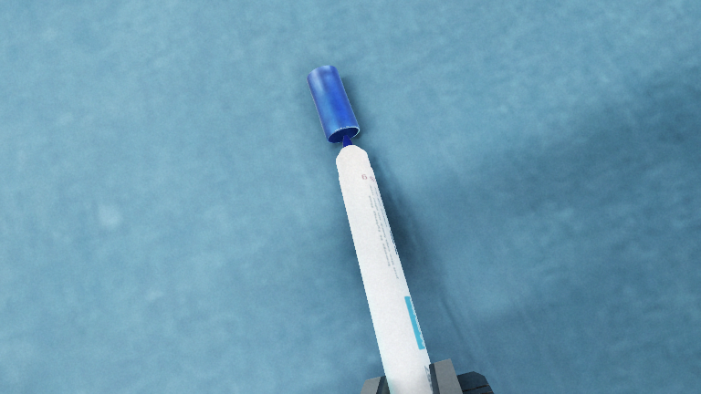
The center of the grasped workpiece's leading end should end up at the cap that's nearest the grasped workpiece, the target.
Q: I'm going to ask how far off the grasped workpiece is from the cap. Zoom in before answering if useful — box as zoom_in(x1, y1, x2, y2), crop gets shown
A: zoom_in(290, 120, 390, 220)
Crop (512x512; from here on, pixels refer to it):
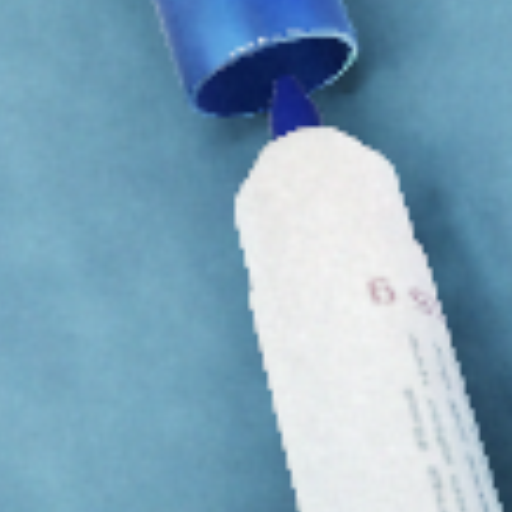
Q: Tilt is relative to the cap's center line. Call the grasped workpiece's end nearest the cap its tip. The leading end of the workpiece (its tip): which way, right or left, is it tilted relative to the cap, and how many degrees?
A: Right, 4°
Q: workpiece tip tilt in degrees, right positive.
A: 4
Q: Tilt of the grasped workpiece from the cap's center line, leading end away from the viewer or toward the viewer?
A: away
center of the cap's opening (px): [273, 77]
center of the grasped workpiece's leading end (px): [285, 83]
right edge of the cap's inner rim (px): [351, 48]
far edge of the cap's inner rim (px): [283, 103]
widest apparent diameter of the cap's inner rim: 165 px
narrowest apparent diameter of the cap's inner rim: 59 px
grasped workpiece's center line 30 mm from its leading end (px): [367, 388]
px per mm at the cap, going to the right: 12.0
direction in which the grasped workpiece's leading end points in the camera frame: [-0.21, -0.85, 0.49]
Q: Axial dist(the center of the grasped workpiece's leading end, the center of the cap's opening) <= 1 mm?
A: yes
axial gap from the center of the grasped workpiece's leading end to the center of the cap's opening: 0.9 mm
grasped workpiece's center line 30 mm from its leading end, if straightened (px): [404, 418]
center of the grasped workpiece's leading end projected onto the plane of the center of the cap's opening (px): [281, 74]
